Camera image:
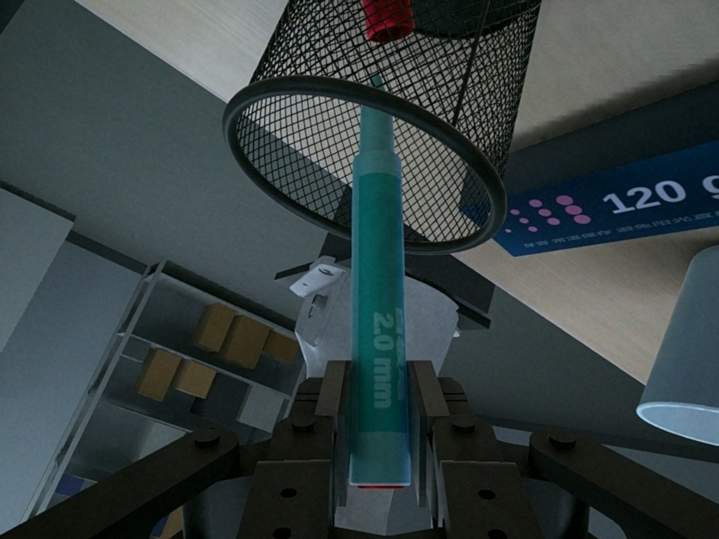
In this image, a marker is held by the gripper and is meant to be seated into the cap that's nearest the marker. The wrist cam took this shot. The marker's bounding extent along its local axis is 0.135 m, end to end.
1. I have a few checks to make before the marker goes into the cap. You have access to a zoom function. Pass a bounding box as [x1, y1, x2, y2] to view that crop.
[280, 0, 480, 200]
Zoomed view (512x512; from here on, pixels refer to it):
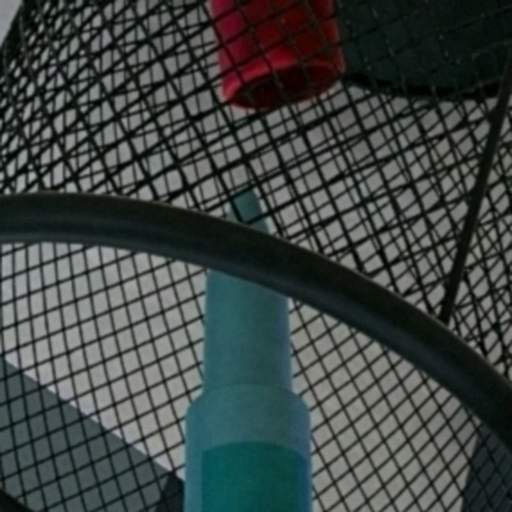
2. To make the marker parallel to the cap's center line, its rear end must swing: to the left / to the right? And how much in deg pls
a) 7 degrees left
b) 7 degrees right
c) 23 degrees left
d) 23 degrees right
b
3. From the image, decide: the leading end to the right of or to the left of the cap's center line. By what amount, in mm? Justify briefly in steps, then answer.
Leading end at (245, 194), cap at (284, 87)
Gap along the axis ≈ 11.6 mm
Pushed straight in, it lands at (230, 109)
Its miss has a component of 56.8 px to the left
Scale that way ≈ 7.44 px/mm
Offset = 56.8 / 7.44 = 7.6 mm
=> Left, 7.6 mm
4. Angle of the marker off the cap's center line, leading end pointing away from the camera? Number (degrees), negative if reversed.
25
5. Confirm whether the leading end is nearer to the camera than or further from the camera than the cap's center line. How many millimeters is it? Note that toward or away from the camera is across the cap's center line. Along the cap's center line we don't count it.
Further, 3.9 mm
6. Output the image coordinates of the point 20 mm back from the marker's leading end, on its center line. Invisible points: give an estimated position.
(246, 316)
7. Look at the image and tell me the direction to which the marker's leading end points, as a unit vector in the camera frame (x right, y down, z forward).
[0.00, -0.93, 0.36]
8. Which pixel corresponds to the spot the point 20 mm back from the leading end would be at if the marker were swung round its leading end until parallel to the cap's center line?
(270, 339)
